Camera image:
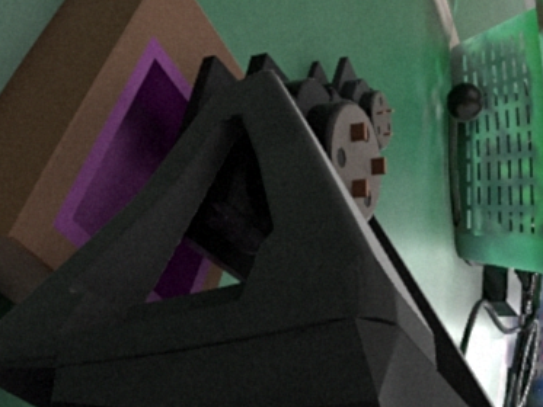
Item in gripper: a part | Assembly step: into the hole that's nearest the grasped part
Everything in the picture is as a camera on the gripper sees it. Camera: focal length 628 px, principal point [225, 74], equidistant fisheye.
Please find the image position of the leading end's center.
[226, 175]

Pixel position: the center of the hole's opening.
[167, 188]

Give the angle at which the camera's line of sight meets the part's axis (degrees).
54°

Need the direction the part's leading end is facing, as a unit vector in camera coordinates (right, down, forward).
[-0.80, 0.16, 0.57]

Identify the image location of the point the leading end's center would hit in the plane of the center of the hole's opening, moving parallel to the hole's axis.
[195, 177]

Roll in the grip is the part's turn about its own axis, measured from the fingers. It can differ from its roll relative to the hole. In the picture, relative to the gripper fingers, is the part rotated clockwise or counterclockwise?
It's rotated counterclockwise.

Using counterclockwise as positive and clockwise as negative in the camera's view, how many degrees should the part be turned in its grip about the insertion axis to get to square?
-6°

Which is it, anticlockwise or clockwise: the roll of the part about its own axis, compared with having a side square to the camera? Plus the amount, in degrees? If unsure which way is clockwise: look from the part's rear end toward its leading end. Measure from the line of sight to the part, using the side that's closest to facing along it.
Clockwise, 32°

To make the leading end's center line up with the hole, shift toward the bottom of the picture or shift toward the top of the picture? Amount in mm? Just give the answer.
Down, 2.7 mm

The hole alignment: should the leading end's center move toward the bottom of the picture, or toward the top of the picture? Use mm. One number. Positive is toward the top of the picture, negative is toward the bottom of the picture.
-2.7

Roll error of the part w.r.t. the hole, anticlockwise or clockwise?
Anticlockwise

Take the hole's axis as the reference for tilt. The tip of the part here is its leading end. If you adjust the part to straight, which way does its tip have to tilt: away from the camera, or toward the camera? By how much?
Toward the camera, 3 degrees

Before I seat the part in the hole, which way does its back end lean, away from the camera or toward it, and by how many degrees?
Toward the camera, by 3 degrees.

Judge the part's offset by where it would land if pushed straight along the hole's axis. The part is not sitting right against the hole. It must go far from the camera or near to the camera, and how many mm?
Near to the camera, by 11.4 mm.

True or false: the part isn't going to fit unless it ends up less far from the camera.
True

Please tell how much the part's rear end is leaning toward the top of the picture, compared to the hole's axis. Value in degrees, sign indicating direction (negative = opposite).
+2
